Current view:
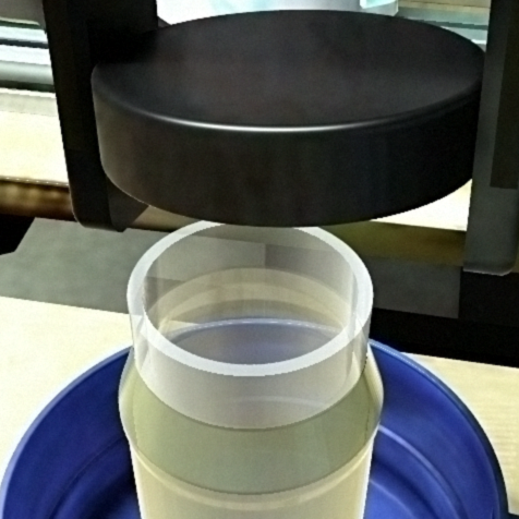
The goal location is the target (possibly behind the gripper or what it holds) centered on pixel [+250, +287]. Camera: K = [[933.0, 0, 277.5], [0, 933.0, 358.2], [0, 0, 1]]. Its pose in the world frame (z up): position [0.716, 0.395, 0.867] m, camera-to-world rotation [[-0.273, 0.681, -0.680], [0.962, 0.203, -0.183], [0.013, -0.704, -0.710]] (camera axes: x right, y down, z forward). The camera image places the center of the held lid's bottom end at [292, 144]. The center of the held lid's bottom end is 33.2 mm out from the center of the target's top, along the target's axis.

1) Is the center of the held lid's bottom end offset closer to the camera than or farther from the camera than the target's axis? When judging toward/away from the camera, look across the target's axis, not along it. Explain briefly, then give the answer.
Lower end at [292, 144], target at [250, 287]
Gap along the axis ≈ 33.2 mm
Pushed straight on, it lands at [287, 328]
Its miss has a component of 40.3 px closer to the camera
Scale that way ≈ 4.18 px/mm
Offset = 40.3 / 4.18 = 9.6 mm
Answer: Closer

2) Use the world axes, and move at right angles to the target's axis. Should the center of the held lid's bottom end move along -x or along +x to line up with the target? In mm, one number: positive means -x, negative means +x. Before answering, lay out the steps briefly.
Move right ≈ -6.0 mm, along [-0.27, 0.96, 0.00]
Move farther from the camera ≈ 9.6 mm, along [-0.96, -0.27, 0.00]
x: -6.0 × -0.27 + 9.6 × -0.96 = -7.6 mm
Answer: 7.6

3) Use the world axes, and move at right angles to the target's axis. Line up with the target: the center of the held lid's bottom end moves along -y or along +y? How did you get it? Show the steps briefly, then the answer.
Move right ≈ -6.0 mm, along [-0.27, 0.96, 0.00]
Move farther from the camera ≈ 9.6 mm, along [-0.96, -0.27, 0.00]
y: -6.0 × 0.96 + 9.6 × -0.27 = -8.4 mm
Answer: -y

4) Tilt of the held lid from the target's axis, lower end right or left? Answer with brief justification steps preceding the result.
Lower end at [292, 144]
10 mm back along its center line: [291, 68]
If it were straight, that would be at [294, 74]
The difference has a component of 2.9 px left
At about 8.01 px/mm, that's 2.9 / 8.01 = 0.4 mm
Its back end leans asin(0.4 / 10) = 2° that way, so its lower end points right
Answer: Right

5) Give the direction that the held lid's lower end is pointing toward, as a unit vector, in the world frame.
[0.18, 0.09, -0.98]

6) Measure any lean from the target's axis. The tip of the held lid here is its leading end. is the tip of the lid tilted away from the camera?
no

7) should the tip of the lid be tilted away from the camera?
yes

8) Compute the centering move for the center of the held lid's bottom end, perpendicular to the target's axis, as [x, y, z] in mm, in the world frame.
[-7.6, -8.4, 0.0]

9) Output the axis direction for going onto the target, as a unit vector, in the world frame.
[0.00, 0.00, -1.00]

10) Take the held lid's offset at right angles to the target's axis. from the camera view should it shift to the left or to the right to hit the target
to the left

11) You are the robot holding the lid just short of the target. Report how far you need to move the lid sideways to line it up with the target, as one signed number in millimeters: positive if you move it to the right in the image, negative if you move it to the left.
-6.0 mm
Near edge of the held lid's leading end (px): [294, 229]
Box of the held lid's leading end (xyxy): [101, 84, 484, 229]
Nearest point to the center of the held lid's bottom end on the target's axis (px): [248, 106]
